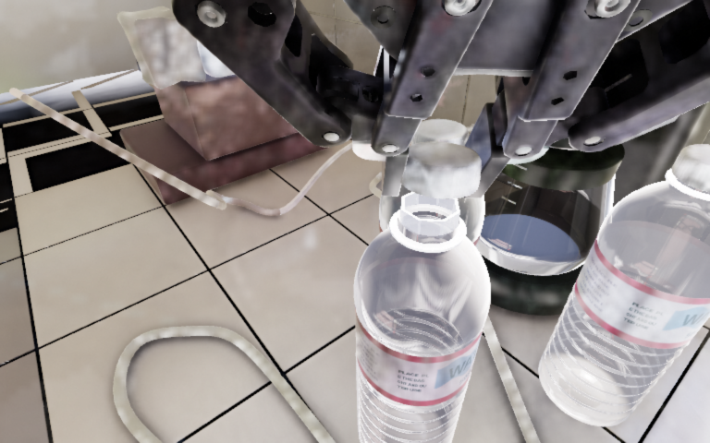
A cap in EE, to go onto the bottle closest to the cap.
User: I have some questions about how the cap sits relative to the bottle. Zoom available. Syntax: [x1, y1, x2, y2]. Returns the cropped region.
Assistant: [360, 110, 510, 260]
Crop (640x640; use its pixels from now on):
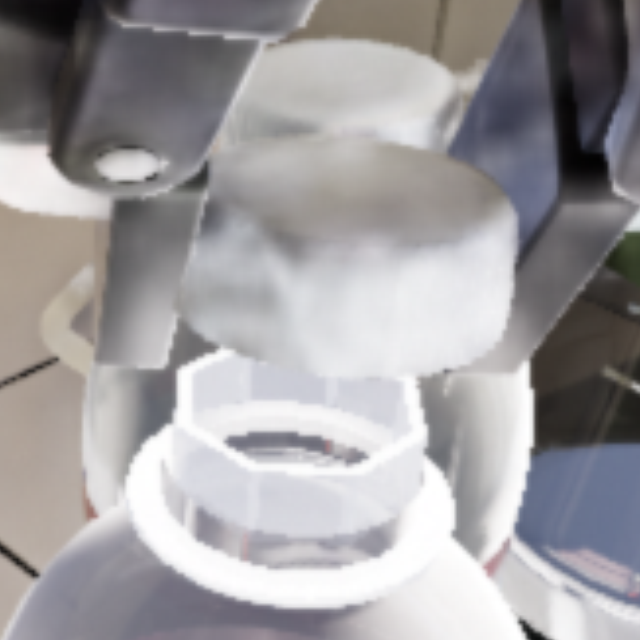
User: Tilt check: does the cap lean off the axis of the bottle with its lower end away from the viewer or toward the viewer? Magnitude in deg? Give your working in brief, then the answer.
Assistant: Lower end at [333, 305]
10 mm back along its center line: [348, 200]
If it were straight, that would be at [346, 206]
The difference has a component of 6.0 px away from the viewer
At about 5.31 px/mm, that's 6.0 / 5.31 = 1.1 mm
Its top leans asin(1.1 / 10) = 6° that way, so its lower end points toward the viewer
=> 6 degrees toward
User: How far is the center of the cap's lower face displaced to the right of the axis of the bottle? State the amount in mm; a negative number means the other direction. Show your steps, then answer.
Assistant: Lower end at [333, 305], bottle at [298, 401]
Gap along the axis ≈ 10.8 mm
Pushed straight on, it lands at [321, 403]
Its miss has a component of 22.7 px to the right
Scale that way ≈ 10.77 px/mm
Offset = 22.7 / 10.77 = 2.1 mm
=> 2.1
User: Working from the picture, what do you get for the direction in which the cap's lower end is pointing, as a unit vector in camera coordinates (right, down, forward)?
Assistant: [-0.02, 0.86, 0.51]
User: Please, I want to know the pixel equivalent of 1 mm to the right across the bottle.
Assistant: 10.7
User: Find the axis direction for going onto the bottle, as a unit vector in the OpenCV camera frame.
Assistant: [0.02, 0.80, 0.60]
